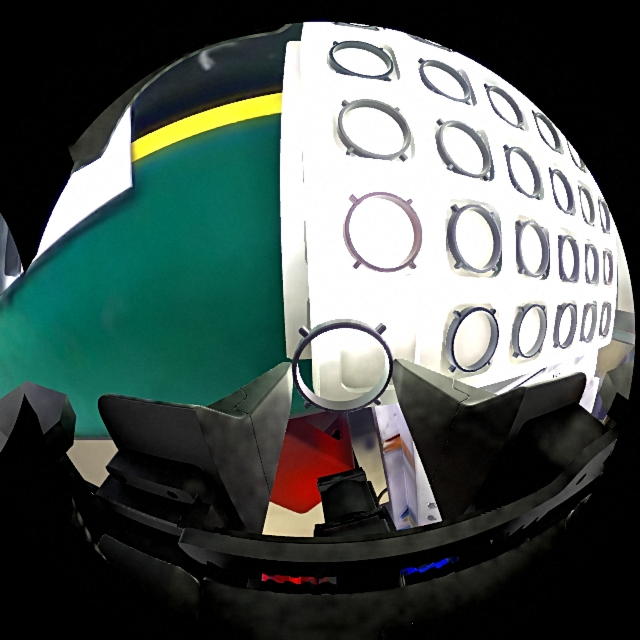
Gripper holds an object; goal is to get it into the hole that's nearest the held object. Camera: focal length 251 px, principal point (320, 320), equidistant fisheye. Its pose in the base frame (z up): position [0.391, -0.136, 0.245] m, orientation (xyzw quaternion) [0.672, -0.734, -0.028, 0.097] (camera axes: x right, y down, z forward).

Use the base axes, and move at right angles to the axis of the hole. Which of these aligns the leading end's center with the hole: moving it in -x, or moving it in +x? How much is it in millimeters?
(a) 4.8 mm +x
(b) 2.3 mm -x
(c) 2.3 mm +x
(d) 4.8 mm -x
b
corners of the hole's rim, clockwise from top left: (338, 305), (423, 303), (416, 386), (338, 394)
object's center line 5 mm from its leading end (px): (343, 370)
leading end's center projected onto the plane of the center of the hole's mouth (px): (334, 351)
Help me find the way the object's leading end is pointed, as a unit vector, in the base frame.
[0.11, -0.11, -0.99]
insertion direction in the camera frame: [-0.11, -0.17, 0.98]
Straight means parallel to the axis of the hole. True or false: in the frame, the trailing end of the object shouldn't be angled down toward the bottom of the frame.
True
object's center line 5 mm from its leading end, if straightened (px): (344, 368)
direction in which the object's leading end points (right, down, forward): [0.00, -0.28, 0.96]
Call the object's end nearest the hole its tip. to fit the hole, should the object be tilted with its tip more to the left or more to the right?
left
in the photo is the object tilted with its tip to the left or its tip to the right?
right
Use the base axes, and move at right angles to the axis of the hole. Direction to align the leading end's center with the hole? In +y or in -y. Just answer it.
-y
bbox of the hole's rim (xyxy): [338, 303, 423, 394]
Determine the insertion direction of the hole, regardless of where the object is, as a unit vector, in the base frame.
[0.00, 0.00, -1.00]
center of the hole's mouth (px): (382, 349)
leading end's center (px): (342, 365)
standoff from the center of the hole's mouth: 22.0 mm
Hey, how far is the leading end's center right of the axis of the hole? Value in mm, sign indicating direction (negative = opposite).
-27.9
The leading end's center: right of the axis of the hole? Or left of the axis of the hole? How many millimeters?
left, 27.9 mm
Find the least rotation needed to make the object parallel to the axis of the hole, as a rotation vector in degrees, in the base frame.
[6, 6, 0]
